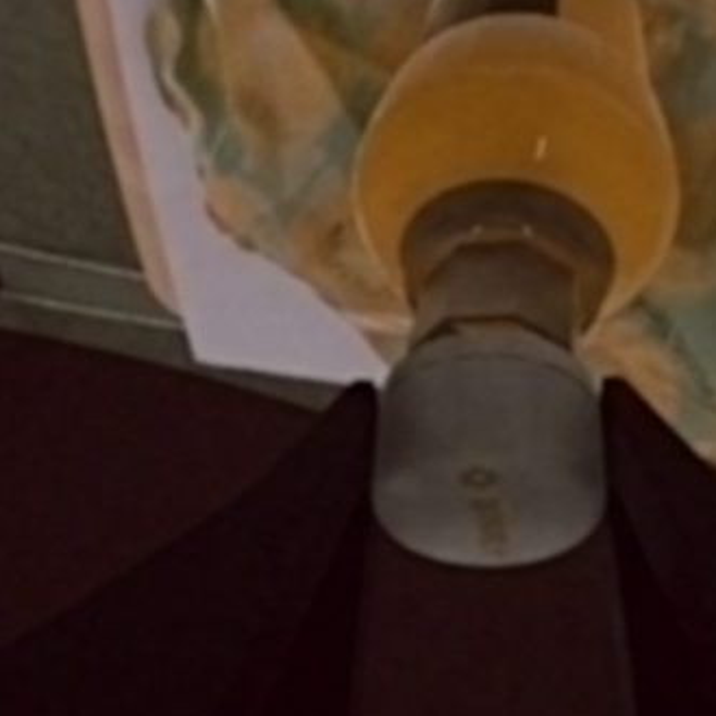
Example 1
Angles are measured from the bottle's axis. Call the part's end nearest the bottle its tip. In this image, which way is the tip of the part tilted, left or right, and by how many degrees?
Left, 5.3 degrees

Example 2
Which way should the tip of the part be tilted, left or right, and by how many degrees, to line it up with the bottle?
Right, 5.3 degrees

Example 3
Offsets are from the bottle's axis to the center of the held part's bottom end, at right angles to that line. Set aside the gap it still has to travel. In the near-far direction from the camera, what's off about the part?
It's too far from the camera.

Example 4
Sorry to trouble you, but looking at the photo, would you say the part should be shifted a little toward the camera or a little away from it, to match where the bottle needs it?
toward

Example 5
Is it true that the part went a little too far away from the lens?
Yes
